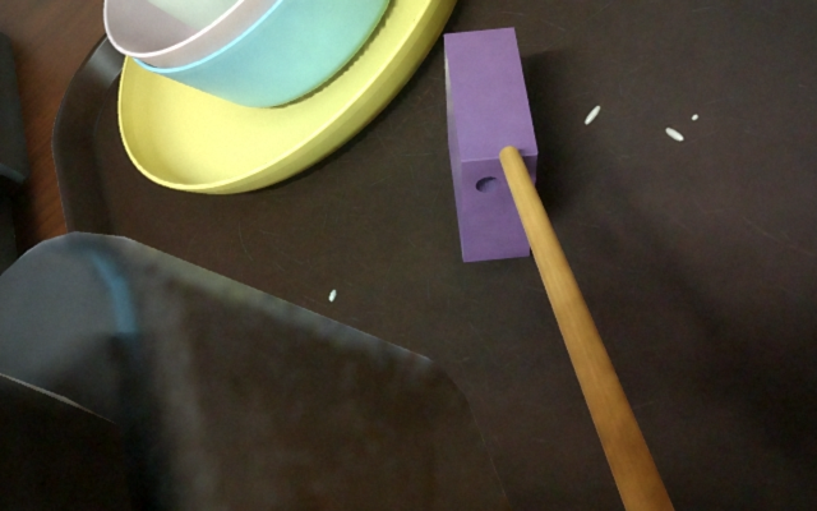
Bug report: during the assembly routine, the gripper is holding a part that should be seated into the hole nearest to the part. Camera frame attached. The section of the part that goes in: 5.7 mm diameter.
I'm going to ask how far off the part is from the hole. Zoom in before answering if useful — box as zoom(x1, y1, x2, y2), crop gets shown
zoom(410, 100, 600, 290)
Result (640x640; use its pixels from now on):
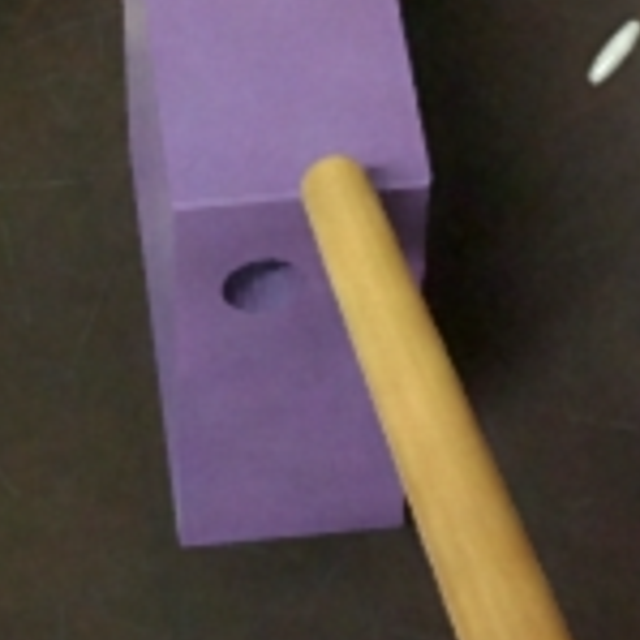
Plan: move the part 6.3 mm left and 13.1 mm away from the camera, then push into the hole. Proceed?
Not yet. Swing the part's back end 7 deg left and 15 deg away from the camera, pivoting on its leading end. Then make that move, and slide it straight in.
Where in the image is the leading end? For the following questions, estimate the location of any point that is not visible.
[331, 178]
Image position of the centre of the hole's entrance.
[264, 286]
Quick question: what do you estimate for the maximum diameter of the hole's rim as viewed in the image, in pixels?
86 px
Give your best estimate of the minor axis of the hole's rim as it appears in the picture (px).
52 px
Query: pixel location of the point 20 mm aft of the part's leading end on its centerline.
[396, 341]
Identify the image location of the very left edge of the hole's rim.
[221, 293]
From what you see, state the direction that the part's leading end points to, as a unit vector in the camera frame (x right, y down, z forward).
[-0.14, -0.64, 0.76]
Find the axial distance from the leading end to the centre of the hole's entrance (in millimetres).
1.2 mm
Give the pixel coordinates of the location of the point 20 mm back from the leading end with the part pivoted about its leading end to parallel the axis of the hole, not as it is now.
[369, 398]
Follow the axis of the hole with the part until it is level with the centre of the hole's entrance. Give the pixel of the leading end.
[329, 165]
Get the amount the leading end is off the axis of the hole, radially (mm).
14.6 mm
